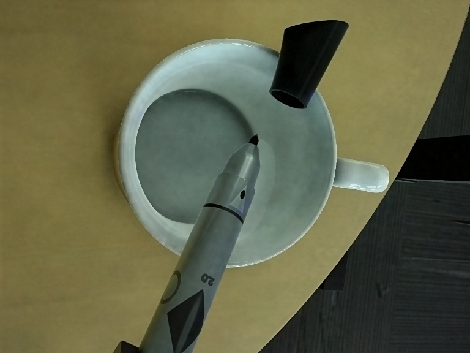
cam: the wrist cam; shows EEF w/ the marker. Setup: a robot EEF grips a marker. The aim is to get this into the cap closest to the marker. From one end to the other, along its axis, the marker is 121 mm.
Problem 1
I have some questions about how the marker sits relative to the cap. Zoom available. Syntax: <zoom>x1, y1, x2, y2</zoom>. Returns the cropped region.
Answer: <zoom>180, 60, 350, 230</zoom>
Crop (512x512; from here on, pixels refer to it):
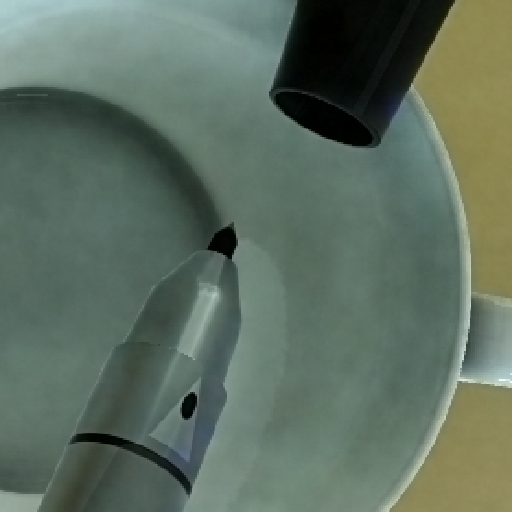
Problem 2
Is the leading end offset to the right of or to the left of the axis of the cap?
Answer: left
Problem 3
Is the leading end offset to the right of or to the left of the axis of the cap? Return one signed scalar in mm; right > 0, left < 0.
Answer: -4.6
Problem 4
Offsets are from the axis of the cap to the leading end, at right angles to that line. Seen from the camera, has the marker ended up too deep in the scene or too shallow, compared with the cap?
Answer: Too shallow
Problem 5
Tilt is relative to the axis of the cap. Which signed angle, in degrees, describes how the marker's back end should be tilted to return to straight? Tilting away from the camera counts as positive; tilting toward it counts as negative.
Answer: +22°
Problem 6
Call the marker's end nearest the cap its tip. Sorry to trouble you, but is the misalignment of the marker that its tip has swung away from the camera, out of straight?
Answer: Yes
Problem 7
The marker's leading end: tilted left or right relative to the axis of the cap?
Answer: left
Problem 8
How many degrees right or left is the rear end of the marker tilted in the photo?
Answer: 3° right.
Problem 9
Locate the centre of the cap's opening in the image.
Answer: (324, 118)
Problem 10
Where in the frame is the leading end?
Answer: (233, 221)
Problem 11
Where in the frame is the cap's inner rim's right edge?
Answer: (372, 142)
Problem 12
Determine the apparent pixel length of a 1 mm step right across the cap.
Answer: 7.6
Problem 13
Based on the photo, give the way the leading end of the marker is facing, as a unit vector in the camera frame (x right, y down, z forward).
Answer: [0.35, -0.82, 0.46]
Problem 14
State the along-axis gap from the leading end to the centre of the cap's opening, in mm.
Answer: 18.4 mm
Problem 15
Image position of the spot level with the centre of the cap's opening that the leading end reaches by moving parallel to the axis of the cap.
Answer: (295, 95)
